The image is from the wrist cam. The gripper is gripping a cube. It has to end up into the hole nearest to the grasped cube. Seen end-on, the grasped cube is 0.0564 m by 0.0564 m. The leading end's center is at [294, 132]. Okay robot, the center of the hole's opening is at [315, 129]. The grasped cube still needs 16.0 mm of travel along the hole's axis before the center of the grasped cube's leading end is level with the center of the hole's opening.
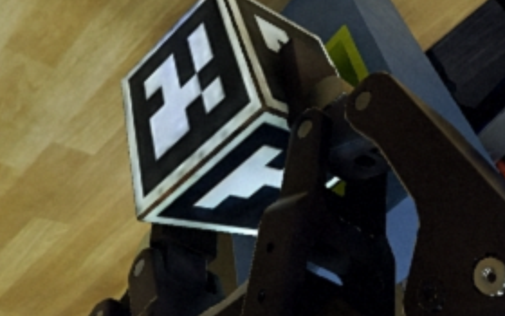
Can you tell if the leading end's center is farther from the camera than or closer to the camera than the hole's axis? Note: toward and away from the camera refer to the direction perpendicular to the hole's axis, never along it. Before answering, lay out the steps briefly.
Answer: Leading end at [294, 132], hole at [315, 129]
Gap along the axis ≈ 16.0 mm
Pushed straight in, it lands at [324, 143]
Its miss has a component of 13.6 px closer to the camera
Scale that way ≈ 1.5 px/mm
Offset = 13.6 / 1.5 = 9.1 mm
So: closer

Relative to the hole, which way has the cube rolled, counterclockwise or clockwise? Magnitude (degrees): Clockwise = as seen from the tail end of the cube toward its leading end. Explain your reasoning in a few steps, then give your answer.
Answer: Across its leading end, its midline runs from [246, 172] to [346, 88]
Matched to the hole, that would run from [246, 172] to [346, 88]
So it's rolled about 0°
So: 0°

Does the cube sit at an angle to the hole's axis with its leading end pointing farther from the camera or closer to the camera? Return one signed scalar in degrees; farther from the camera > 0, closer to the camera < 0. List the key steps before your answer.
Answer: Leading end at [294, 132]
50 mm back along its center line: [195, 97]
If it were straight, that would be at [181, 90]
The difference has a component of 12.1 px closer to the camera
At about 1.17 px/mm, that's 12.1 / 1.17 = 10.3 mm
Its tail end leans asin(10.3 / 50) = 12° that way, so its leading end points farther from the camera
So: +12

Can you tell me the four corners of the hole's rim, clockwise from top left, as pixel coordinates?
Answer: [340, 38], [386, 141], [286, 230], [263, 120]

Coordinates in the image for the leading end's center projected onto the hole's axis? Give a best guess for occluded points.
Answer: [285, 117]
